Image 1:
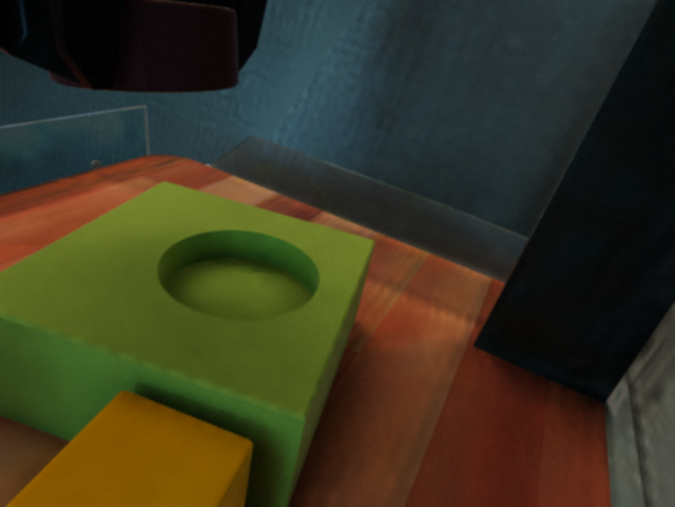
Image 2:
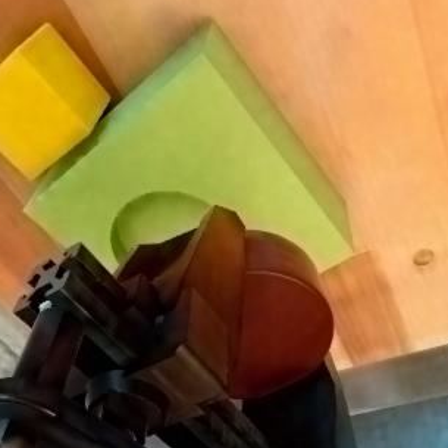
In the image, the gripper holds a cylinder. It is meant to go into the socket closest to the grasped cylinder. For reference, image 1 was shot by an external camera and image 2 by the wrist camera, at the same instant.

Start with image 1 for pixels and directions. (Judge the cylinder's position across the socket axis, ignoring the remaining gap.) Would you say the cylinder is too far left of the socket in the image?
Yes
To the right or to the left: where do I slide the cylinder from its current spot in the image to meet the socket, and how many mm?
To the right, 23 mm
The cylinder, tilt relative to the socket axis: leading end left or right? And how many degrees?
right, 6 degrees
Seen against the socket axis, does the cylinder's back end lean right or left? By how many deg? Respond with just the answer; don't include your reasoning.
left, 6 degrees
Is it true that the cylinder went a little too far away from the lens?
Yes
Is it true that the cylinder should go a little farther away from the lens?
No
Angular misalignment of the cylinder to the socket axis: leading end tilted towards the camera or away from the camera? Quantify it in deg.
towards, 6 degrees
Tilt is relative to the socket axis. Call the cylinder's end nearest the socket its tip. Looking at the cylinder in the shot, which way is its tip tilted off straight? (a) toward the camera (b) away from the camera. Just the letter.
a
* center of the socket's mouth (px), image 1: [241, 268]
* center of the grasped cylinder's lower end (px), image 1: [150, 82]
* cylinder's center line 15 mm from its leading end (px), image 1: [142, 10]
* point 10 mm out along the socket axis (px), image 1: [244, 236]
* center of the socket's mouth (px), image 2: [172, 247]
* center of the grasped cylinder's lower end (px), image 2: [240, 298]
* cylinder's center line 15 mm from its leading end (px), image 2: [245, 337]
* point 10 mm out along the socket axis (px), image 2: [168, 266]
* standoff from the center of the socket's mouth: 41 mm
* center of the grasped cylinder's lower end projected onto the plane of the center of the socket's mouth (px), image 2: [247, 211]
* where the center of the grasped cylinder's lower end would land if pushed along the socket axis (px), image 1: [153, 234]
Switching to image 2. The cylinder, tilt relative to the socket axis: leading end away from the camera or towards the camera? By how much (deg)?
away, 4 degrees
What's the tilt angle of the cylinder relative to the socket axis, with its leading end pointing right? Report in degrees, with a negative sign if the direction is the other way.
-7
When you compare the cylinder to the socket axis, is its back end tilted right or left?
right
